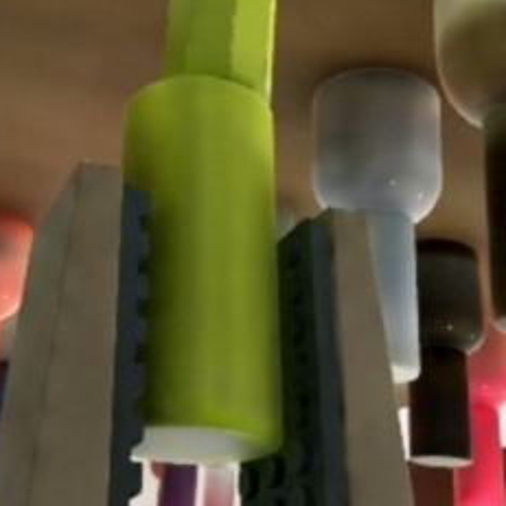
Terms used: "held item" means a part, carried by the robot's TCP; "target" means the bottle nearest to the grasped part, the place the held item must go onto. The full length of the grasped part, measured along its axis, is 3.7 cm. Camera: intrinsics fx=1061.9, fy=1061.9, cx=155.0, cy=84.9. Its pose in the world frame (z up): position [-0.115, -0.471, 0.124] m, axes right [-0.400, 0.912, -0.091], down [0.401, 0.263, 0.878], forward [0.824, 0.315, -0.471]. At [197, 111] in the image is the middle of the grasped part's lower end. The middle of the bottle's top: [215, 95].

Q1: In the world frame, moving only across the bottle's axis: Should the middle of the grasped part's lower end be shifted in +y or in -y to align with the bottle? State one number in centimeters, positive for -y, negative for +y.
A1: -0.24
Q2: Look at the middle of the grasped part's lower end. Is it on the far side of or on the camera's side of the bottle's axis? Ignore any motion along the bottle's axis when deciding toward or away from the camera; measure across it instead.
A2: Camera's side
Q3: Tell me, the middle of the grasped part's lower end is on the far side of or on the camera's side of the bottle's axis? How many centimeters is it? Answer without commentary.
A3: Camera's side, 0.16 cm
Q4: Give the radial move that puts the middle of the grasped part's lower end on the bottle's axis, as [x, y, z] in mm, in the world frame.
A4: [0.7, 2.4, 0.0]
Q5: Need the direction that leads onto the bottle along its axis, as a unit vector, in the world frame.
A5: [0.00, 0.00, -1.00]
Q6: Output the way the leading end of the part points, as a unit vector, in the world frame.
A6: [0.08, -0.03, -1.00]
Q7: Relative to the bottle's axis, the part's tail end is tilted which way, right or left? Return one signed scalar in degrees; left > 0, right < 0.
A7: -3
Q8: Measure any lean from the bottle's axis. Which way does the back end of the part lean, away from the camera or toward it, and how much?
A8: Toward the camera, 3 degrees.
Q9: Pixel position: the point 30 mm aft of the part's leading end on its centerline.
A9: [193, 376]
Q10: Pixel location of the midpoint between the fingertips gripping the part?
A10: [192, 254]
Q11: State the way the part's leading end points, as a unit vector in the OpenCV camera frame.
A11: [0.04, -0.85, 0.52]
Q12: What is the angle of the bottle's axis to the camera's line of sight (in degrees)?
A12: 62°
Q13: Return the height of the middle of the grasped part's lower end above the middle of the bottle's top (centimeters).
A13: 0.31 cm
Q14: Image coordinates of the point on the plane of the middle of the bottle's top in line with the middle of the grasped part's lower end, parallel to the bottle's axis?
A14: [199, 88]
